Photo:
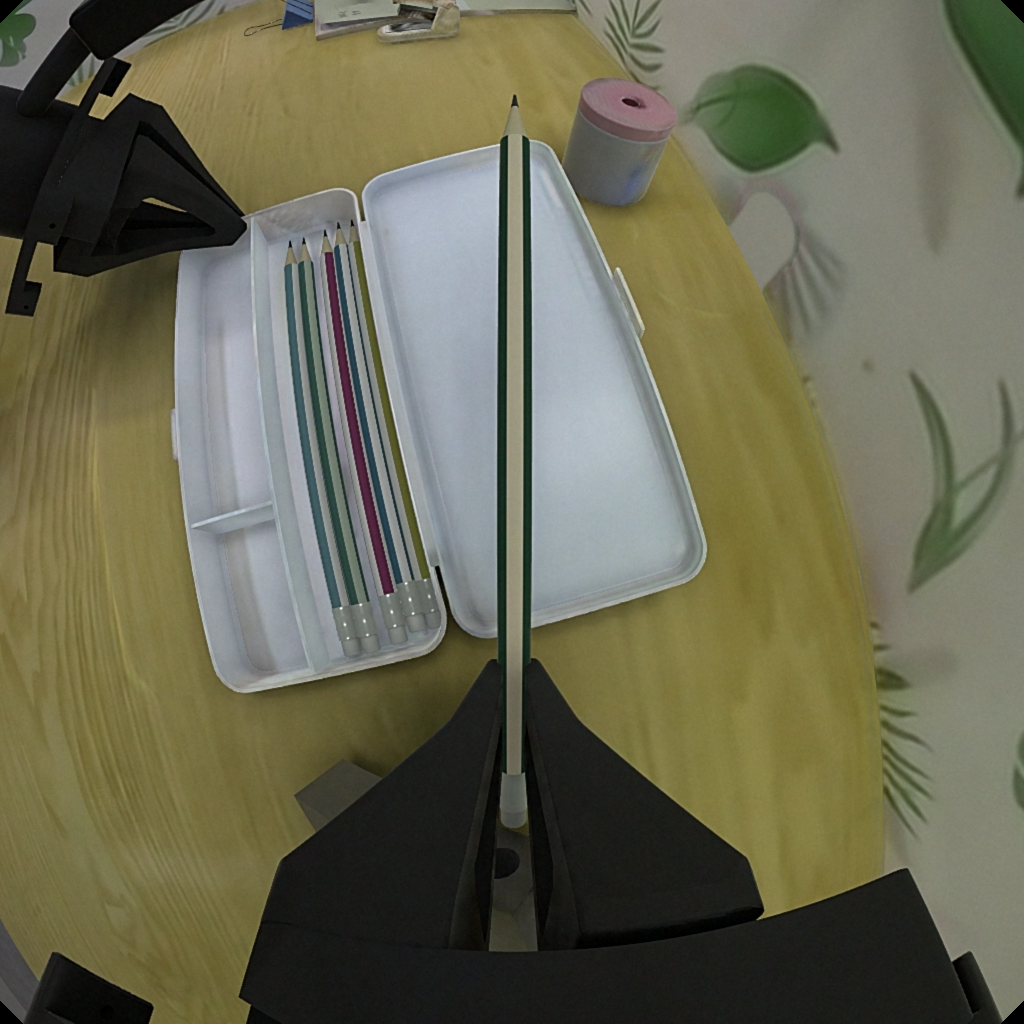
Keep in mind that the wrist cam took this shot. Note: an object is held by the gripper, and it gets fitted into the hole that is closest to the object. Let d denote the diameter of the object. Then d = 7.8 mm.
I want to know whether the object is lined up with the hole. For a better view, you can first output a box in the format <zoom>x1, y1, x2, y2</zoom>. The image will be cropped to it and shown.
<zoom>410, 680, 640, 910</zoom>
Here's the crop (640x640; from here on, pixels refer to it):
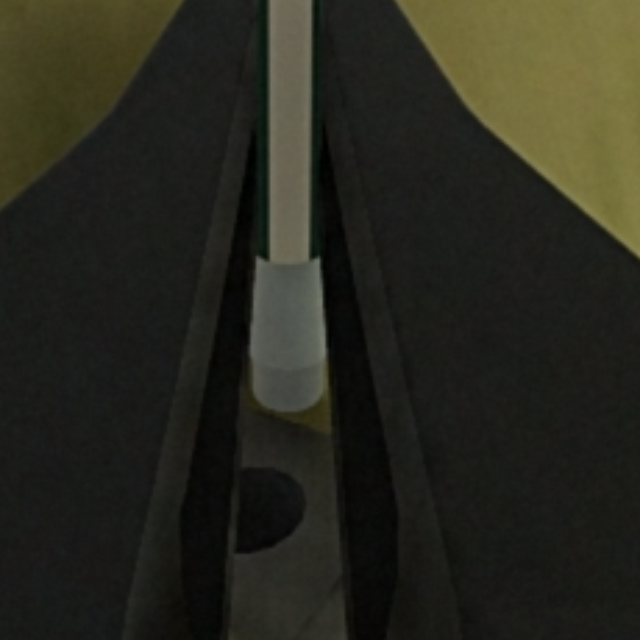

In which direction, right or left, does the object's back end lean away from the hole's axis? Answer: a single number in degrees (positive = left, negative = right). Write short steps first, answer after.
Leading end at [287, 394]
30 mm back along its center line: [289, 131]
If it were straight, that would be at [213, 162]
The difference has a component of 83.9 px right
At about 11.95 px/mm, that's 83.9 / 11.95 = 7.0 mm
Its back end leans asin(7.0 / 30) = 13° that way, so its leading end points left
=> -13

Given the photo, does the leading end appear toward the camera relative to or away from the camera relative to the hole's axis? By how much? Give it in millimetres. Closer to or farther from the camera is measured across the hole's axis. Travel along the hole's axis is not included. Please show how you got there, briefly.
Leading end at [287, 394], hole at [248, 509]
Gap along the axis ≈ 1.7 mm
Pushed straight in, it lands at [291, 405]
Its miss has a component of 86.3 px away from the camera
Scale that way ≈ 7.79 px/mm
Offset = 86.3 / 7.79 = 11.1 mm
=> away, 11.1 mm

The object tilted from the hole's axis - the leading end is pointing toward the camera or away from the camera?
toward

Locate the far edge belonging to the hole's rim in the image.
[235, 469]

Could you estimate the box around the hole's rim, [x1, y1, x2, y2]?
[190, 467, 307, 554]

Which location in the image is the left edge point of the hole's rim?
[192, 526]

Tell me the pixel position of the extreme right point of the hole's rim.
[304, 491]

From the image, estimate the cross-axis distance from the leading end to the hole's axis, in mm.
13.1 mm

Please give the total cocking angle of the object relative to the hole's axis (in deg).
14°
